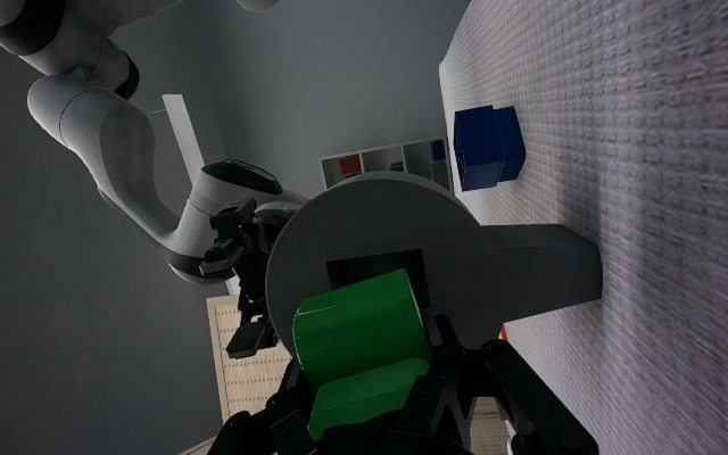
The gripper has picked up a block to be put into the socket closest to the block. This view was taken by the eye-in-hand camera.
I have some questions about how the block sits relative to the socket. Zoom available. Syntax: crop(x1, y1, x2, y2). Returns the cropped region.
crop(250, 160, 510, 420)
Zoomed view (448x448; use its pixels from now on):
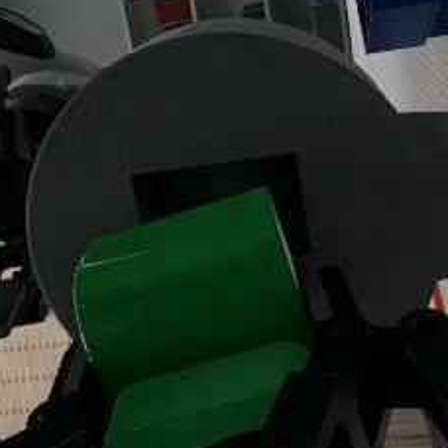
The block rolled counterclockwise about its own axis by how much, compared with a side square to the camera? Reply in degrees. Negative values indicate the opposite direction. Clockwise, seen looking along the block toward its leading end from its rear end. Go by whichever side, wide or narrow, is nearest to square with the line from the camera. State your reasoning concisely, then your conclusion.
Across its leading end, its midline runs from x=121, y=324 to x=296, y=271
Square to the camera, that would run from x=115, y=290 to x=300, y=306
So it's rolled about 23° counterclockwise
So: 23
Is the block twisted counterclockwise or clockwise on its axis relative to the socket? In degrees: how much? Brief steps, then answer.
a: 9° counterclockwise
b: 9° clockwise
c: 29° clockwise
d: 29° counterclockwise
Across its leading end, its midline runs from x=121, y=324 to x=296, y=271
Matched to the socket, that would run from x=117, y=311 to x=299, y=285
So it's rolled about 9° counterclockwise
So: a
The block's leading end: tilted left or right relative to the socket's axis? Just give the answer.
Left
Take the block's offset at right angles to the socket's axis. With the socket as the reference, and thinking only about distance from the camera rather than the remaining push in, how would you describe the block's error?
Further from the camera than the target
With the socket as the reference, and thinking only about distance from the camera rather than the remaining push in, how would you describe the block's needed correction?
Closer to the camera
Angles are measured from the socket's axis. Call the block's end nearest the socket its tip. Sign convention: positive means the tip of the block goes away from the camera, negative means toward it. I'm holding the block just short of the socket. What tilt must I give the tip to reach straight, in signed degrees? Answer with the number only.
-5
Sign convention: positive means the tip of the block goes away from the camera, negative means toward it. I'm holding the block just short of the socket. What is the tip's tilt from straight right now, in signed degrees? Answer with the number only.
5
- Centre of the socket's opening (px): x=225, y=241
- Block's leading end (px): x=207, y=298
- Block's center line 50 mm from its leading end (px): x=200, y=386
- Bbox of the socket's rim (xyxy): [129, 152, 319, 322]
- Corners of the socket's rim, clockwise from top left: x=129, y=174, x=295, y=152, x=319, y=307, x=161, y=322
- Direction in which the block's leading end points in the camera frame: [0.05, -0.17, 0.98]
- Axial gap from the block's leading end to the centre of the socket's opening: 33.7 mm
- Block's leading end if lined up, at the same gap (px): x=216, y=285
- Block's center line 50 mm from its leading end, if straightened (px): x=185, y=397
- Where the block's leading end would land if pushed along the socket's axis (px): x=217, y=253
